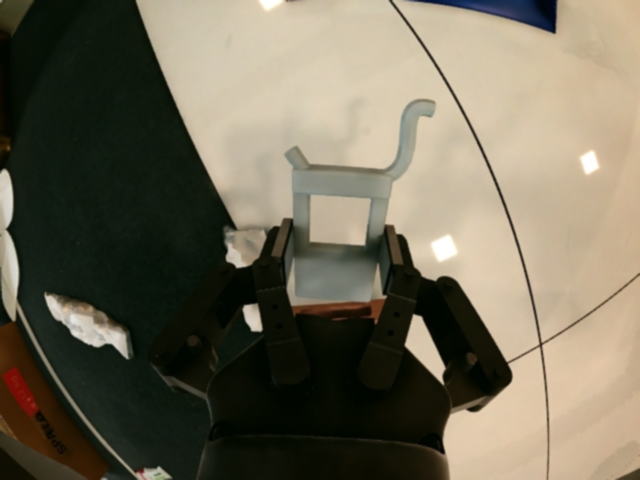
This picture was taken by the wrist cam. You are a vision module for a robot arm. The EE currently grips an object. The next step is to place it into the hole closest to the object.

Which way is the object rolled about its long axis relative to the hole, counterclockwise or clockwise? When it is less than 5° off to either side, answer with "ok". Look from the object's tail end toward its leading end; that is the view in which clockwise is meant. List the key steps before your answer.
Across its leading end, its midline runs from (295,294) to (369,299)
Matched to the hole, that would run from (295,293) to (369,299)
So it's rolled about 1° counterclockwise
=> ok

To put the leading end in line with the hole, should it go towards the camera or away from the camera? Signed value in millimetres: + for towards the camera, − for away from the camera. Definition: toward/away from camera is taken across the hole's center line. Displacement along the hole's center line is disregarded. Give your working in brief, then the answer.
Leading end at (332,297), hole at (334,312)
Gap along the axis ≈ 19.0 mm
Pushed straight in, it lands at (337,314)
Its miss has a component of 2.5 px towards the camera
Scale that way ≈ 1.06 px/mm
Offset = 2.5 / 1.06 = 2.4 mm
=> -2.4

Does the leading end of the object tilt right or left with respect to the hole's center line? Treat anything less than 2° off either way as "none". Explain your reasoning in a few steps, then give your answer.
Leading end at (332,297)
50 mm back along its center line: (338,234)
If it were straight, that would be at (316,237)
The difference has a component of 21.3 px right
At about 1.78 px/mm, that's 21.3 / 1.78 = 12.0 mm
Its tail end leans asin(12.0 / 50) = 14° that way, so its leading end points left
=> left

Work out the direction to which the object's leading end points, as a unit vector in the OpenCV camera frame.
[-0.03, 0.82, 0.57]
